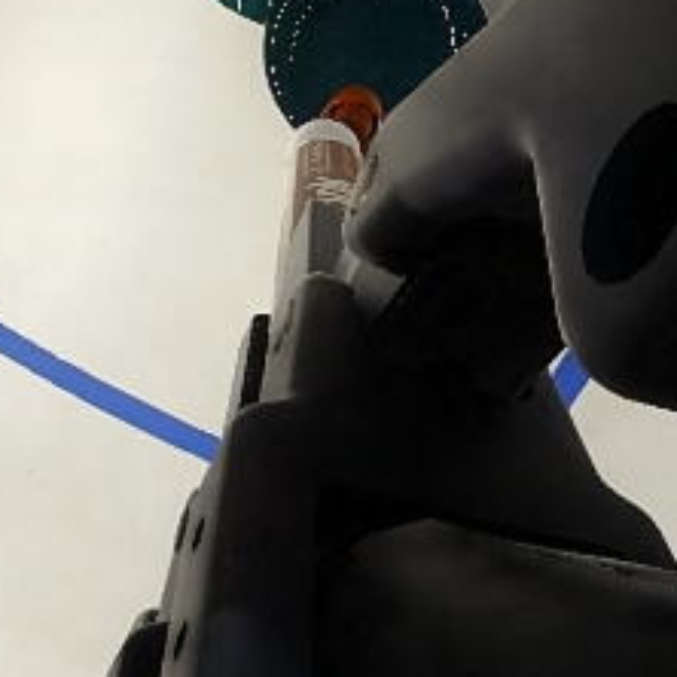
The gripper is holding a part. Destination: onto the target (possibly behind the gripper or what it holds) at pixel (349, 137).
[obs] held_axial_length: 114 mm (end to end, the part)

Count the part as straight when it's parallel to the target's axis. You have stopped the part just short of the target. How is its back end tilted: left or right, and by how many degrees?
Right, 6°
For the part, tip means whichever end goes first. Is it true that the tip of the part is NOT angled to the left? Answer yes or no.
no
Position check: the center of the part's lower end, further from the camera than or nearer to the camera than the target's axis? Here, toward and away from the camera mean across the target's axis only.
further
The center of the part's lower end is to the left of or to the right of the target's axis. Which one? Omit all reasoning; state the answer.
left
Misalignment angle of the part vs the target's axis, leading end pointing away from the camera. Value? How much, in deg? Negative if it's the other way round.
2
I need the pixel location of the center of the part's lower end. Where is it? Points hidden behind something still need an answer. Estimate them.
(323, 154)
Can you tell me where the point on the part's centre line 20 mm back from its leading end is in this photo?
(324, 179)
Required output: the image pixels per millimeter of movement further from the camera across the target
3.7
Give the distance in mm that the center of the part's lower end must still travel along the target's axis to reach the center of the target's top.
Can't tell exactly from this far: probably 0 to 17 mm. A closer look would settle it.
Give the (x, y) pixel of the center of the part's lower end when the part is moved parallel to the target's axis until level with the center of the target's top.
(327, 143)
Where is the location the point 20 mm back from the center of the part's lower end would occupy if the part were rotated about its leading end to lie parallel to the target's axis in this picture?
(315, 179)
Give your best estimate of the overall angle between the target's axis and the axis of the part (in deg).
6
